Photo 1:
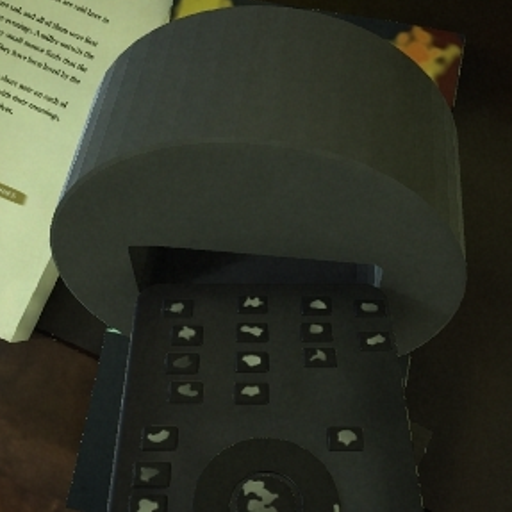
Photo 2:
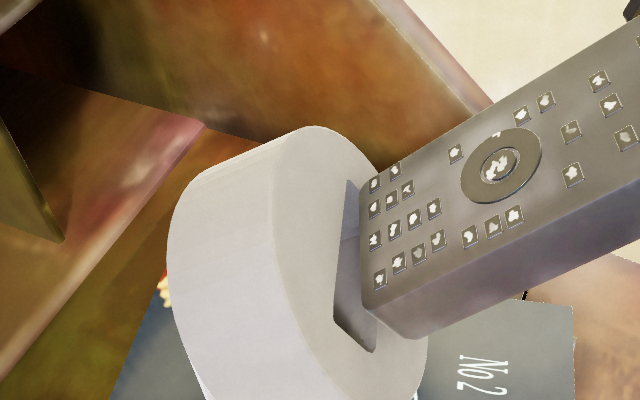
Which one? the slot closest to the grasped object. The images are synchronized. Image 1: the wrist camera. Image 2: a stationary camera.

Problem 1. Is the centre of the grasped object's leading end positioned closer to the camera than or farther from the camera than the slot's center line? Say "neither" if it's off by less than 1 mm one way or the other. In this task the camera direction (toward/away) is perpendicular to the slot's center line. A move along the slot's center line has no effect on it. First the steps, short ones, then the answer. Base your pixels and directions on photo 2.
Photo 2: leading end at (379, 262), slot at (360, 263)
Photo 1: leading end at (261, 311), slot at (254, 284)
Let g be the gap along the axis, d the offset away from photo 2's camera, and s the offset downward in photo 2
s ≈ 1.6 mm
In photo 2 it looks 6.1 mm out along the axis: 0.89 g + 0.46 d = 6.1
In photo 1 it looks 2.7 mm across the axis (right is positive): 0.72 d - 0.69 s = 2.7
Solving: g = 4.1 mm, d = 5.3 mm
Answer: farther

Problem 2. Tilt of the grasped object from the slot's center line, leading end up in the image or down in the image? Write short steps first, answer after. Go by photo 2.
Leading end at (379, 262)
50 mm back along its center line: (508, 193)
If it were straight, that would be at (520, 219)
The difference has a component of 28.3 px up in the image
At about 3.29 px/mm, that's 28.3 / 3.29 = 8.6 mm
Its tail end leans asin(8.6 / 50) = 10° that way, so its leading end points down in the image
Answer: down

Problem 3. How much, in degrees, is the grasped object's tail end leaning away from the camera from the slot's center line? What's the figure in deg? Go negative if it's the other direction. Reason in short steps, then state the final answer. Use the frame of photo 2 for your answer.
If it were straight, the grasped object would be seen about 64° from end-on
It's seen about 64° from end-on
Its tail end leans 64 - 64 = 0°
Answer: 0

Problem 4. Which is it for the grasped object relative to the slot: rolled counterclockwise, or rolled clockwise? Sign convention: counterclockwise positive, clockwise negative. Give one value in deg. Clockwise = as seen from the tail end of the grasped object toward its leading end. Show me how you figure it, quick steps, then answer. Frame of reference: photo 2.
Across its leading end, its midline runs from (358, 245) to (399, 278)
Matched to the slot, that would run from (358, 245) to (399, 278)
So it's rolled about 0°
Answer: 0
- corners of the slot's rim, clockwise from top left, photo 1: (126, 243), (384, 265), (370, 323), (141, 301)
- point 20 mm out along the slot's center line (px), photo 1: (244, 359)
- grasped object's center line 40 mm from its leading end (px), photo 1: (263, 464)
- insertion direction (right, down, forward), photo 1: [0.11, -0.81, 0.58]
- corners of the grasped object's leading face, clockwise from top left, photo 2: (356, 189), (394, 223), (404, 343), (359, 311)
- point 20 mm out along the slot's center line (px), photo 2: (413, 246)
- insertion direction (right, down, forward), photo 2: [-0.82, 0.31, 0.48]
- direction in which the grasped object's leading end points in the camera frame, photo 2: [-0.75, 0.46, 0.47]
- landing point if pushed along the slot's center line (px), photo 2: (368, 265)
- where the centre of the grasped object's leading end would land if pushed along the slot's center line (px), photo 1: (263, 296)
